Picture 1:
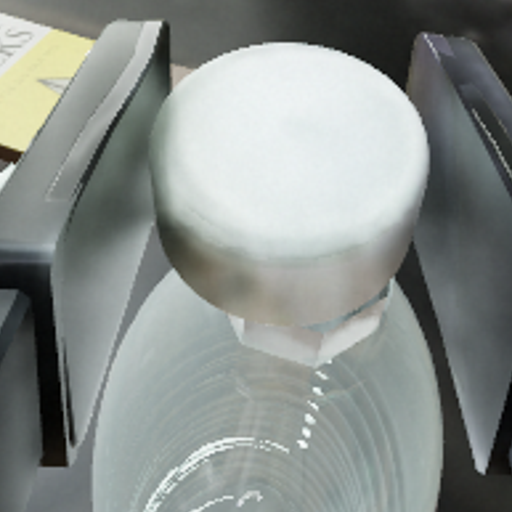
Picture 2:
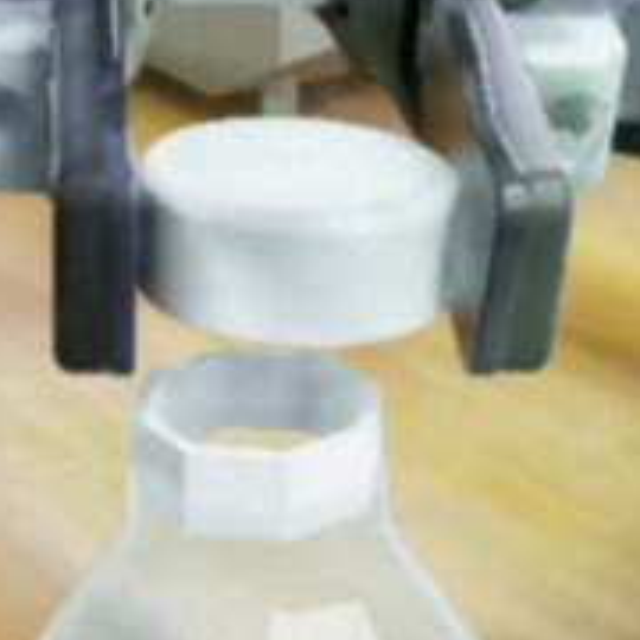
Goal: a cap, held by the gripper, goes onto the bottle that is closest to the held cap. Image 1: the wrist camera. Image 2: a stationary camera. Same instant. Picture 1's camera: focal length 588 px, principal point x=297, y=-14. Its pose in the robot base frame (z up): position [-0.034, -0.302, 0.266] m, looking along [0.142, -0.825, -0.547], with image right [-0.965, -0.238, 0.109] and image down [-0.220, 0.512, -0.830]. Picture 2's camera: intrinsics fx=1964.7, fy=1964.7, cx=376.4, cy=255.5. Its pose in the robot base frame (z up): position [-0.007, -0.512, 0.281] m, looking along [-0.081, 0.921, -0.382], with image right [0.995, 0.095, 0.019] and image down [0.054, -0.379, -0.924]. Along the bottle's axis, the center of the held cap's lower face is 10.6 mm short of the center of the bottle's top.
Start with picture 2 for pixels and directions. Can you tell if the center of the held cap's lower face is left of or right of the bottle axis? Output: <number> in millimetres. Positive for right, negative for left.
3.5

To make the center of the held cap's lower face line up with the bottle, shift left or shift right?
left

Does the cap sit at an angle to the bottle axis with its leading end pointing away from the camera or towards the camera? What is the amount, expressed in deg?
towards, 0.8 degrees

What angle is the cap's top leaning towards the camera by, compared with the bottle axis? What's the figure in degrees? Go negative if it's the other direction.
-0.8

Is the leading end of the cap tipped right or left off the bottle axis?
left

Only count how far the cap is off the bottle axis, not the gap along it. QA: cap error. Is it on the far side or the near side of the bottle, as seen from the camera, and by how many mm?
Far side, 2.7 mm

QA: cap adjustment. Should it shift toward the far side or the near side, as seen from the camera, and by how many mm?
Near side, 2.7 mm
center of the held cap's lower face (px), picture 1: x=286, y=196
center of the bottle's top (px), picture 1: x=306, y=235
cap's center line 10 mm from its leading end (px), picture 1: x=289, y=137
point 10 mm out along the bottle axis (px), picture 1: x=316, y=185
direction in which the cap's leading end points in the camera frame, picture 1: [-0.05, 0.83, 0.56]
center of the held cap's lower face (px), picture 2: x=293, y=283
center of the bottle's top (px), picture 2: x=256, y=398
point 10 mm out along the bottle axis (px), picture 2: x=256, y=301
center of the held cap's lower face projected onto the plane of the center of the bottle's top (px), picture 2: x=293, y=386
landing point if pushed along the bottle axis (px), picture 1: x=277, y=250
